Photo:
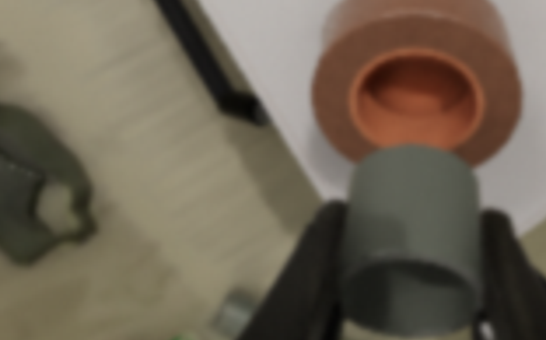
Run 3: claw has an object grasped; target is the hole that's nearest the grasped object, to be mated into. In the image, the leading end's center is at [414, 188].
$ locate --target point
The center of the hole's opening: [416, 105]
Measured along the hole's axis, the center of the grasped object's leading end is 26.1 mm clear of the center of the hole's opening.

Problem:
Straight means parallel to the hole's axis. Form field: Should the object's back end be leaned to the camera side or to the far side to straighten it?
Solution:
The back end should be leaned 5° to the camera side.

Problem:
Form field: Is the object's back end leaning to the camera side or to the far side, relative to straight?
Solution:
The back end leans 5° to the far side.

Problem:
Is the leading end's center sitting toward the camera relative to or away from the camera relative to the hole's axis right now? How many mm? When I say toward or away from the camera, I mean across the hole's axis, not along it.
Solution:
0 mm
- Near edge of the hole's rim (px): [418, 54]
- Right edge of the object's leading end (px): [479, 191]
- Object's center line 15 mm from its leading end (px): [410, 259]
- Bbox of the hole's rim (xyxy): [355, 54, 476, 151]
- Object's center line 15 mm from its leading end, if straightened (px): [411, 255]
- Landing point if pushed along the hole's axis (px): [417, 105]
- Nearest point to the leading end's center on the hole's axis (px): [413, 188]
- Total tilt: 5 degrees
